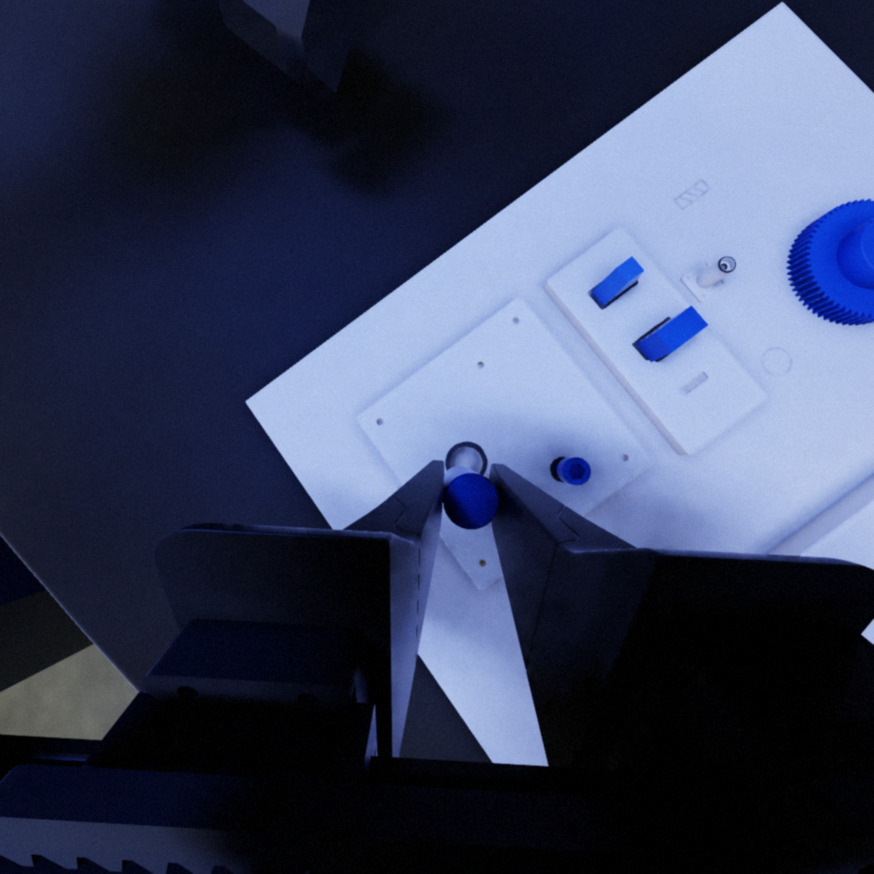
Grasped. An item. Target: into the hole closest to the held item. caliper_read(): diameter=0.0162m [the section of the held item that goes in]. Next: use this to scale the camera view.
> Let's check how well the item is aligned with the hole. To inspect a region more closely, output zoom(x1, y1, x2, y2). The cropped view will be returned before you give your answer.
zoom(400, 430, 510, 540)
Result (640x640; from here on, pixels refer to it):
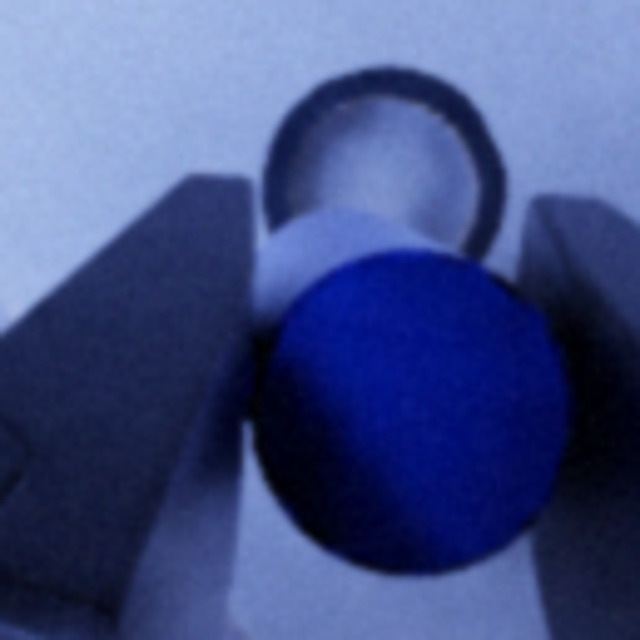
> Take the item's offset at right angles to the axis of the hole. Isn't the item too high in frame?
No
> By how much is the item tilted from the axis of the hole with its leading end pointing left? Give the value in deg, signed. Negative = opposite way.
3
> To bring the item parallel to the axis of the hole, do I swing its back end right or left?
left
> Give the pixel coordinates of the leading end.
(343, 314)
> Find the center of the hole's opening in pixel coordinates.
(383, 191)
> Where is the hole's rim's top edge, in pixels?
(382, 94)
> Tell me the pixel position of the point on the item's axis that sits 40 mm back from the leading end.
(392, 384)
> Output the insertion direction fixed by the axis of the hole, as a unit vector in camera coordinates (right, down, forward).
[0.05, 0.07, 1.00]
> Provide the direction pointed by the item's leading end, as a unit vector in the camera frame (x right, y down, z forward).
[0.00, 0.05, 1.00]
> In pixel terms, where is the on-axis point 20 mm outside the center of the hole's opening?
(392, 195)
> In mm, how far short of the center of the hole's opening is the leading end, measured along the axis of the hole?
Hard to tell from nearly end-on: probably 16 to 34 mm. A side view would settle it.
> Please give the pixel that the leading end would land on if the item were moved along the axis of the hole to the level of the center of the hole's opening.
(338, 291)
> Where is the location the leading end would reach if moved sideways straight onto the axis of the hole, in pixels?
(395, 196)
